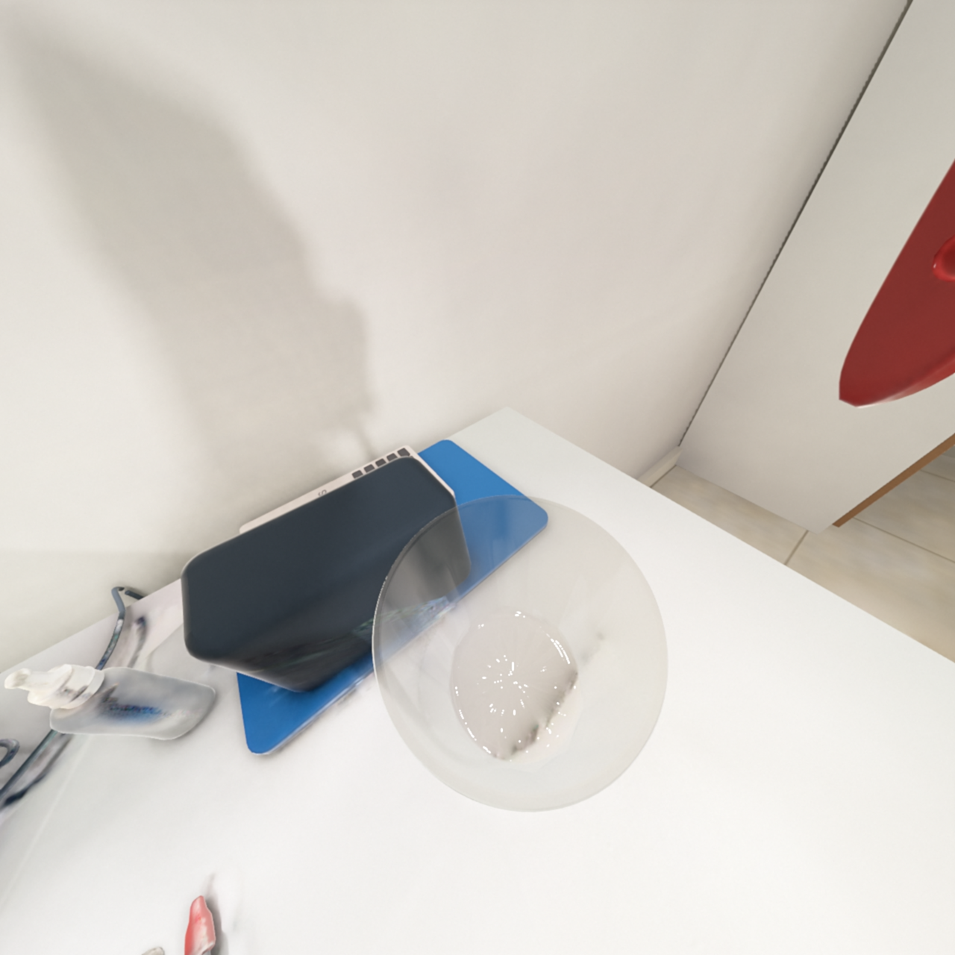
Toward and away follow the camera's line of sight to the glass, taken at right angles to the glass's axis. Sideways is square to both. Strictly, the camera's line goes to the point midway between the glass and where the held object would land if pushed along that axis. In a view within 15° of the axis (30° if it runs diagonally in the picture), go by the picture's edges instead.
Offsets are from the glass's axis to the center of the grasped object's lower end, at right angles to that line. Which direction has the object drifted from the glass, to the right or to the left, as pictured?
It has drifted to the right.
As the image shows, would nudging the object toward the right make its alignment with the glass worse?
Yes
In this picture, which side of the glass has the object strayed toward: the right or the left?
It has strayed toward the right.
